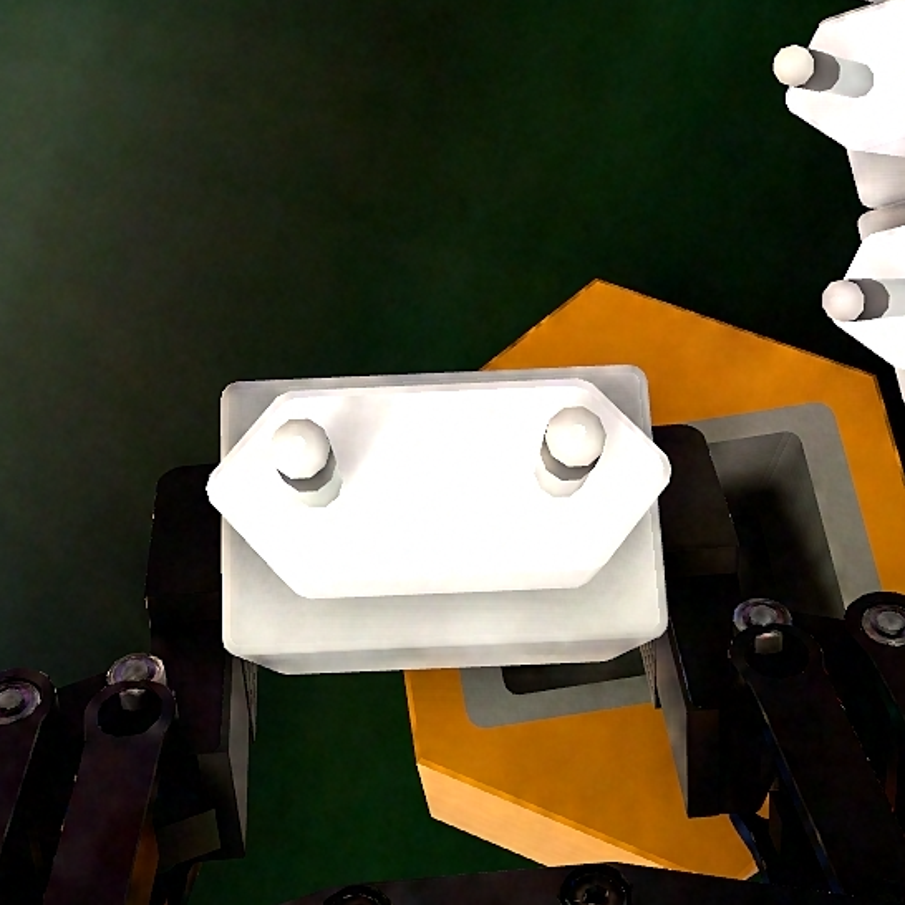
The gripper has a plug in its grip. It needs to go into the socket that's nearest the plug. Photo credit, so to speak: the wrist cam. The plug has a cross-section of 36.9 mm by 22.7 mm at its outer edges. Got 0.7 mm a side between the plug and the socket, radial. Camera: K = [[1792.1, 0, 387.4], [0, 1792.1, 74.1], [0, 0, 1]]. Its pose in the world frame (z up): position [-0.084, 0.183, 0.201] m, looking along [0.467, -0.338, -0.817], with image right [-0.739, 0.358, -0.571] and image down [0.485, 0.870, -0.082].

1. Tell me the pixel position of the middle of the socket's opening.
(656, 559)

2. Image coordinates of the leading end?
(440, 559)

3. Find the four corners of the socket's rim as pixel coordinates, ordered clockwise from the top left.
(469, 480), (798, 429), (853, 642), (506, 697)

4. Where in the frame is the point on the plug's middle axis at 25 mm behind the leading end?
(439, 535)

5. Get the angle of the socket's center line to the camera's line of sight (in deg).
14°

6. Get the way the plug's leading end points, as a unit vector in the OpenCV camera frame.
[0.03, 0.35, 0.94]

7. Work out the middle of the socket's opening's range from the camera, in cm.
20.9 cm

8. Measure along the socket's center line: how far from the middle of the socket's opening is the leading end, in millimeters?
Can't tell exactly when looking along the axis: about 0 to 14 mm. A side view would settle it.

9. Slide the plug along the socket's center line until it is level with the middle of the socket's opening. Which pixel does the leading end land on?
(441, 569)

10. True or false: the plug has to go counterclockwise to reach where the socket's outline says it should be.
True.

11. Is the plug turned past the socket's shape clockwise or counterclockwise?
clockwise

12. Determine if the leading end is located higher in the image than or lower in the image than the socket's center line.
lower

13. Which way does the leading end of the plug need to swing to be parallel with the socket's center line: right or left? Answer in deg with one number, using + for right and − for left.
1

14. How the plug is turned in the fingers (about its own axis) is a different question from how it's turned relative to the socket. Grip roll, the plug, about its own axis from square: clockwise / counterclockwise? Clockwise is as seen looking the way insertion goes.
clockwise

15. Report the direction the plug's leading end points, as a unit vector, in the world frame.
[0.58, 0.00, -0.81]

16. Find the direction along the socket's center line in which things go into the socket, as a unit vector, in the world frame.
[0.60, 0.14, -0.79]

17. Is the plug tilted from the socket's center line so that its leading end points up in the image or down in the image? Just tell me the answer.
up

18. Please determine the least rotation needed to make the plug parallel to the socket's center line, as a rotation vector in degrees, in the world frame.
[7, -2, 5]
